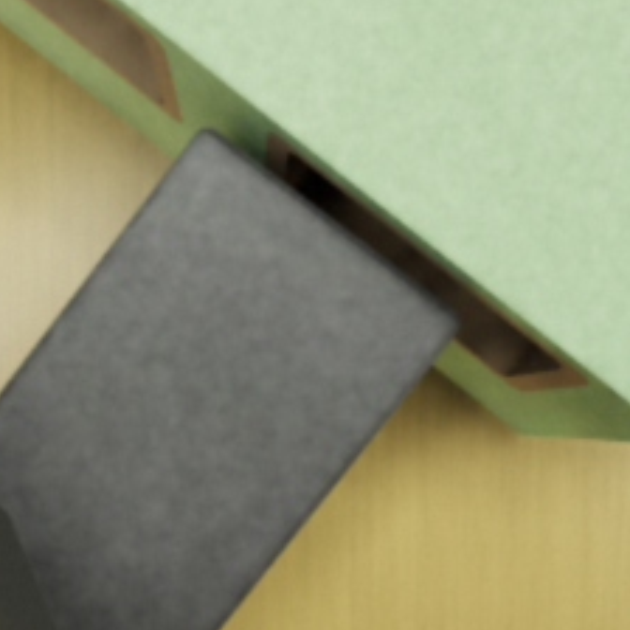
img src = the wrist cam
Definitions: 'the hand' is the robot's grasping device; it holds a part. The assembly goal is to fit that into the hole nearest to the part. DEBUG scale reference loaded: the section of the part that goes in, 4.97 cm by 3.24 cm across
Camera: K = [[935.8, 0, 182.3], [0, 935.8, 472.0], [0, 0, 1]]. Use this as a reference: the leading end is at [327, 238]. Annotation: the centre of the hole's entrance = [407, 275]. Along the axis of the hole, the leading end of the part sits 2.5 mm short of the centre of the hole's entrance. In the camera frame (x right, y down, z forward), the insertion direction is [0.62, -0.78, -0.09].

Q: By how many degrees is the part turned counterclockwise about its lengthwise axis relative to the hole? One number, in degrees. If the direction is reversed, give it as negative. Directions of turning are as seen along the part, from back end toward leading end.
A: 0
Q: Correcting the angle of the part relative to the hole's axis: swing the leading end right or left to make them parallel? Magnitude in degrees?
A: right, 1°
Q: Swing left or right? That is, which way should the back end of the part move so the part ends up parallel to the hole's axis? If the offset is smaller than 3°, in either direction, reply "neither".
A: neither
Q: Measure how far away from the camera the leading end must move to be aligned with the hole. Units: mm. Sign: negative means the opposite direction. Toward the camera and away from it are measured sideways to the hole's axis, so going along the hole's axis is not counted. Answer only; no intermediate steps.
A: -4.4
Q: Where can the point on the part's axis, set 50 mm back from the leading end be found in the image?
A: [144, 478]
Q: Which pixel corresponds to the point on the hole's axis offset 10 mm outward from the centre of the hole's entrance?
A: [367, 324]
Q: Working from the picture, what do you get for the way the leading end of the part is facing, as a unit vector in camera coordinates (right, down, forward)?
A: [0.61, -0.79, -0.08]
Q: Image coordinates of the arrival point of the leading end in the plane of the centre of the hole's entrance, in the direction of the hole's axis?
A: [337, 226]
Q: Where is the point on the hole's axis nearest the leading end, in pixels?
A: [398, 287]
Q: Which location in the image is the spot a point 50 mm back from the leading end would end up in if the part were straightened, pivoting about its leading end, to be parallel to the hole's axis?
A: [140, 474]
